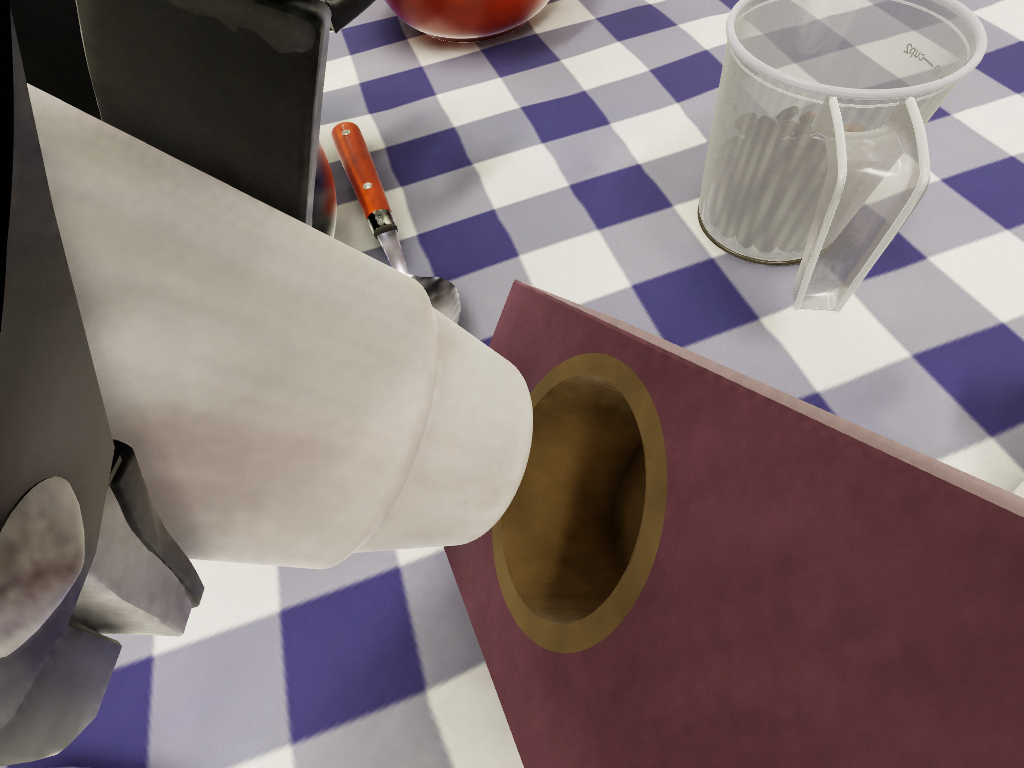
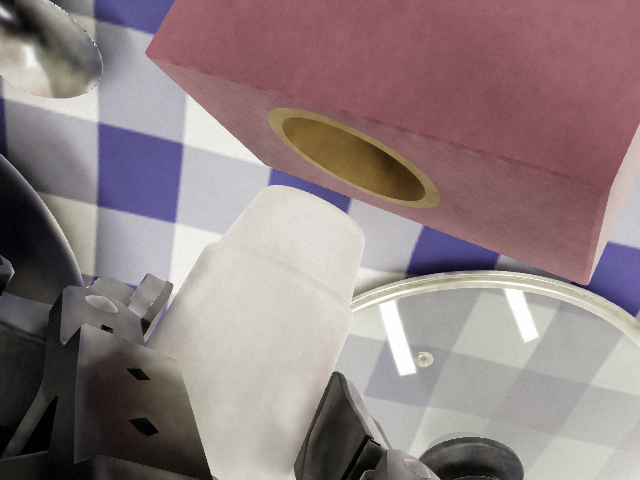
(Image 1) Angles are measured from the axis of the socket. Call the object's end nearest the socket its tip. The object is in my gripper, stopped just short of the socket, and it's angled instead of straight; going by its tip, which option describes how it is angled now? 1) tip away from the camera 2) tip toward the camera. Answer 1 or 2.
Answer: 1

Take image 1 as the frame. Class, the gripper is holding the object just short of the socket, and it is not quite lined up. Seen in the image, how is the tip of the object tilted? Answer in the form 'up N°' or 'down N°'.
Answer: down 3°

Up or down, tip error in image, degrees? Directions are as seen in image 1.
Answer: Down 3°

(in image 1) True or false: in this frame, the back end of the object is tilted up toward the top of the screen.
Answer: True

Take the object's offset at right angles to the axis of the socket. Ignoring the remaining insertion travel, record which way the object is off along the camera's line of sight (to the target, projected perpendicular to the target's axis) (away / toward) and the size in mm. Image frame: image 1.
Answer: Toward, 1.3 mm

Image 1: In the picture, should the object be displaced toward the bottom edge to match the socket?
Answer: Yes
